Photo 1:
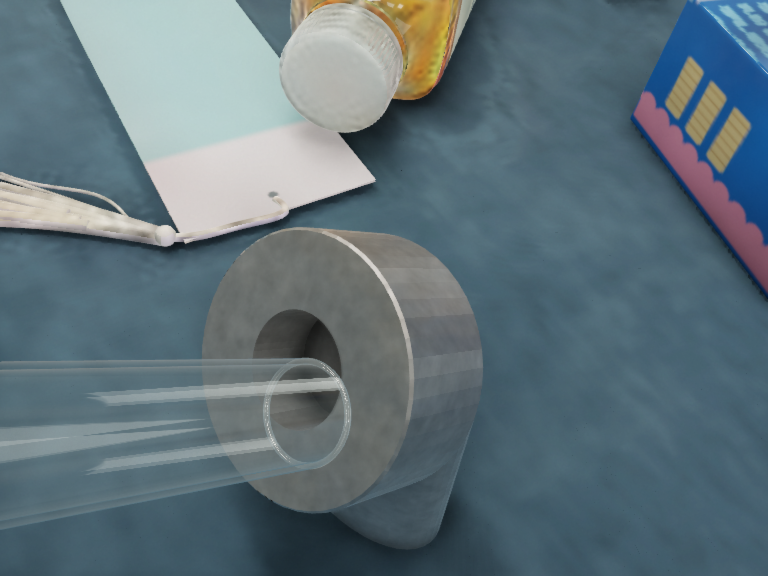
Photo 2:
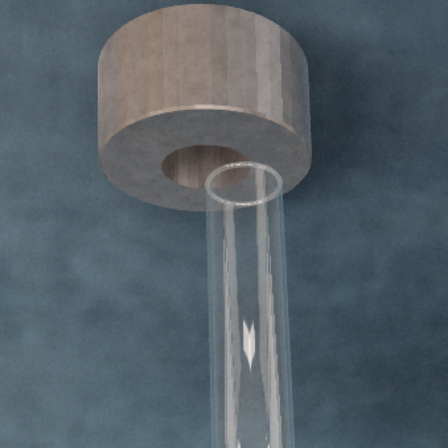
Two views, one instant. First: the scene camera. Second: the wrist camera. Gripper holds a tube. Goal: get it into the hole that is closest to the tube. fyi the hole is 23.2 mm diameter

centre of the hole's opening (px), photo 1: [294, 369]
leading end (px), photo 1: [307, 412]
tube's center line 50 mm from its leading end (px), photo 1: [70, 437]
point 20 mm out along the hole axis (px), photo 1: [214, 380]
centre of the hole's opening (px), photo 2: [206, 168]
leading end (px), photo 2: [243, 183]
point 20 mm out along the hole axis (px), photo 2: [208, 242]
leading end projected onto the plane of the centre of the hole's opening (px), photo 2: [243, 169]
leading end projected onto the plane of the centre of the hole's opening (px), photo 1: [320, 410]

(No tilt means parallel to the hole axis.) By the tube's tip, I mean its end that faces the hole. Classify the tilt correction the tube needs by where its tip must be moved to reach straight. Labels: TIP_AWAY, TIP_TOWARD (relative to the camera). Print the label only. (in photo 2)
TIP_TOWARD

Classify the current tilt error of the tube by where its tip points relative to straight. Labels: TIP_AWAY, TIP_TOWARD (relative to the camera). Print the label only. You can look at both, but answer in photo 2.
TIP_AWAY

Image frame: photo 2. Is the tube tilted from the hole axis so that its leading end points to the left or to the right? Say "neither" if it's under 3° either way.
neither

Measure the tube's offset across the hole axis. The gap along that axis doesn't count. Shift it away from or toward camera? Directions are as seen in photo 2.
Toward

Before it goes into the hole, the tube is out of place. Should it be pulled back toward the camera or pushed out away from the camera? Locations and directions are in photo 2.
Pulled back

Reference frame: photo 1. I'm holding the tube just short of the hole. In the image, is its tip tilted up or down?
Down
